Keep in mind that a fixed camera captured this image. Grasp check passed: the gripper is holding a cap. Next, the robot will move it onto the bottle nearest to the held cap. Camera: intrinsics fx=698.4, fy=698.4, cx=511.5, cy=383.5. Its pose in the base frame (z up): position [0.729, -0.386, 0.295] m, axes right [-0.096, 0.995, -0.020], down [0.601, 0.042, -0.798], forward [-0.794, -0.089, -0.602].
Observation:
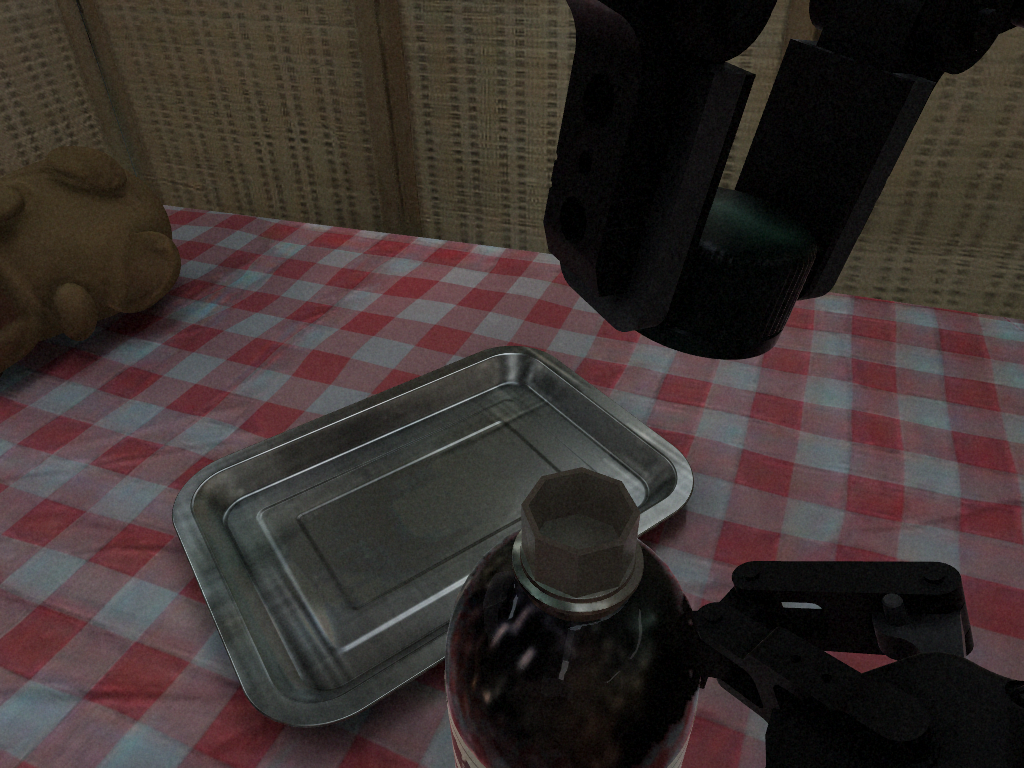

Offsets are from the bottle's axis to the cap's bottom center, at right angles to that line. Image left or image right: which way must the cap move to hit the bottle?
Image left
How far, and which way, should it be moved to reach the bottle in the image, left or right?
16.5 mm left
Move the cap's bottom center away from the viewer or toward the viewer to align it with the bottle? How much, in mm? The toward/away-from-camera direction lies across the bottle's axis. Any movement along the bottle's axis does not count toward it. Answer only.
toward, 6.2 mm
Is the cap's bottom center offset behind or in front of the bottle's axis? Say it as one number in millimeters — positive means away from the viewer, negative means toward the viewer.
6.2
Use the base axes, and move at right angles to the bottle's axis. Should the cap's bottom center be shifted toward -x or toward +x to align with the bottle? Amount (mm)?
+x, 4.5 mm
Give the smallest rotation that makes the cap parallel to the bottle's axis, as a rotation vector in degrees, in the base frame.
[10, 1, 0]
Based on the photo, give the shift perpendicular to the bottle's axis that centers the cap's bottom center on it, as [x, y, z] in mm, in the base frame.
[4.5, -17.1, 0.0]
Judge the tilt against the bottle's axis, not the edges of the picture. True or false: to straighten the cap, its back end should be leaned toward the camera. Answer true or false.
true
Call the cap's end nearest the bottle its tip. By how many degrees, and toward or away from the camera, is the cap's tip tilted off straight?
2 degrees, toward the camera.
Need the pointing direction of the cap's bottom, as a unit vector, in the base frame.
[0.02, -0.17, -0.98]
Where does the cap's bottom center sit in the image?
(691, 310)
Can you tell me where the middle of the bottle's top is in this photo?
(580, 508)
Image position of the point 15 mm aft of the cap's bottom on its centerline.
(720, 229)
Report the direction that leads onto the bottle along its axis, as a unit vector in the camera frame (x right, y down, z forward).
[0.02, 0.80, 0.60]
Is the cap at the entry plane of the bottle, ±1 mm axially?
no
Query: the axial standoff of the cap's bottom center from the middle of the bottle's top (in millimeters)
45.5 mm
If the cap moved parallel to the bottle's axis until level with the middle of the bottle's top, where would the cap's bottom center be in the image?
(662, 497)
